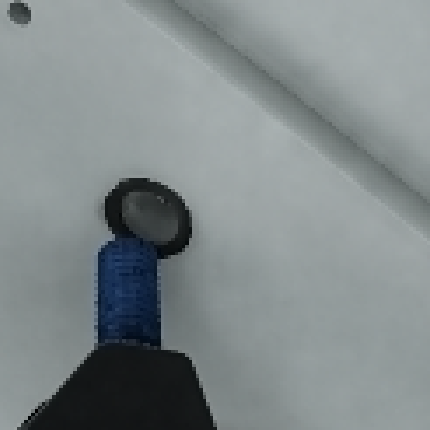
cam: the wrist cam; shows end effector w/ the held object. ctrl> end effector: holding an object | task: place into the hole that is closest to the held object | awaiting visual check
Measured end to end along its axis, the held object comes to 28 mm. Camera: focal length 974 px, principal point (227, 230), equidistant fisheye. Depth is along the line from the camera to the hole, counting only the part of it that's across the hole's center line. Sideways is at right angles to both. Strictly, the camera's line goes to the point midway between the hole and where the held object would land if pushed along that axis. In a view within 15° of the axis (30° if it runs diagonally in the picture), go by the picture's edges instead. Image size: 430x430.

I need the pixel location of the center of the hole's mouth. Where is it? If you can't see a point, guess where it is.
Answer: (148, 219)

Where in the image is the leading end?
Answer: (127, 255)

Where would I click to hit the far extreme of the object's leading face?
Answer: (114, 272)

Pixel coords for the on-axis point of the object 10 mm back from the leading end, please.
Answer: (125, 315)

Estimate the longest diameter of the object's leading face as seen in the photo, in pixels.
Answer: 61

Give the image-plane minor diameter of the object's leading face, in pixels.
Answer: 39

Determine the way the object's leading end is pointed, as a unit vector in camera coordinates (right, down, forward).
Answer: [-0.04, -0.75, 0.66]

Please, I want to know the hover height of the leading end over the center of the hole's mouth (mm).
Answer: 3

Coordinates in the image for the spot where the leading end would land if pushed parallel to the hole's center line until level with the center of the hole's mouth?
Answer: (137, 241)

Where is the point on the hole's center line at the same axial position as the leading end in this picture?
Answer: (137, 232)

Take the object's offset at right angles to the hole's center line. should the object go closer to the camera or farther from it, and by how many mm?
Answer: closer to the camera, 4 mm

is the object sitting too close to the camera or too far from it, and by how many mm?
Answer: too far from the camera, 4 mm

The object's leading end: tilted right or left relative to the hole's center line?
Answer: Left

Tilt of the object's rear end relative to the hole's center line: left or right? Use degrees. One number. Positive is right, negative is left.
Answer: 26.0
